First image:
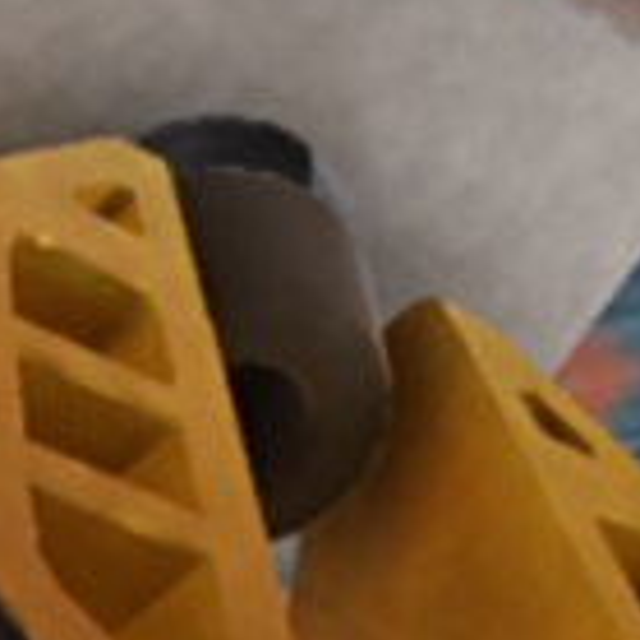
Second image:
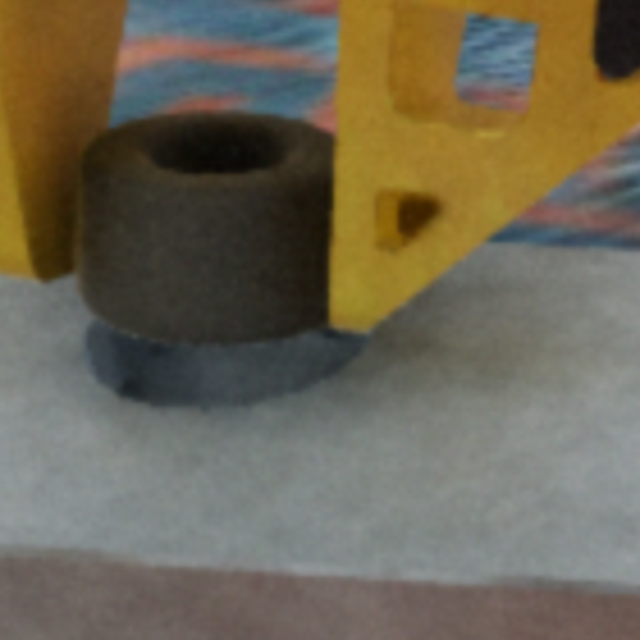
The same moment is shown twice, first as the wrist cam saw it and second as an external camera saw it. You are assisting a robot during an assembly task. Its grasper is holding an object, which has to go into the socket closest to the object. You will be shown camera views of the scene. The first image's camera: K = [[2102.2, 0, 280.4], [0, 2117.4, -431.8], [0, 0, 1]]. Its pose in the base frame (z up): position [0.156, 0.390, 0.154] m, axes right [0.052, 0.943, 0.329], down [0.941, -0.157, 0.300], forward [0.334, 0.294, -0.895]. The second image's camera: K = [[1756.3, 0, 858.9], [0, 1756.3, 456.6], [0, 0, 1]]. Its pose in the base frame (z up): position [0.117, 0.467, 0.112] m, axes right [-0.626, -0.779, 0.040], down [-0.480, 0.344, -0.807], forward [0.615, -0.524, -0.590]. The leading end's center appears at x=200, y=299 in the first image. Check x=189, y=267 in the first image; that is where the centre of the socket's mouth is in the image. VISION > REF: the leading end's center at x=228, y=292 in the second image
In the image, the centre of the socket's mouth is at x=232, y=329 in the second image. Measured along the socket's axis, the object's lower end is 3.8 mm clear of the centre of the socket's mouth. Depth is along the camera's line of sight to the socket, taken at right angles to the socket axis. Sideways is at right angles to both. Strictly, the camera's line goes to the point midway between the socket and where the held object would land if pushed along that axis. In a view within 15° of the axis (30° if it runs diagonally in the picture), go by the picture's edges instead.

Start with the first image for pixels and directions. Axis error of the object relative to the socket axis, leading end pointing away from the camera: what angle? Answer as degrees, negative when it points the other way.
-1.4
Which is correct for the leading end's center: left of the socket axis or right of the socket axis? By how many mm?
Left, 0.3 mm
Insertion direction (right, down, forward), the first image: [-0.33, -0.30, 0.90]
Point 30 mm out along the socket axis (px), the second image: x=170, y=23
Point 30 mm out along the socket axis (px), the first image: x=324, y=546
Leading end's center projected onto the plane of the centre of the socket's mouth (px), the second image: x=235, y=327
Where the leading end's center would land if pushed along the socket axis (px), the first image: x=185, y=269
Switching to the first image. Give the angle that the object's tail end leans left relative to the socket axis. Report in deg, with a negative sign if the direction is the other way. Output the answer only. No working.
8.2
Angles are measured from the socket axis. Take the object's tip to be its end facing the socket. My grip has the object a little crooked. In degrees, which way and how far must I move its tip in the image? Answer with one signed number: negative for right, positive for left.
8.2°
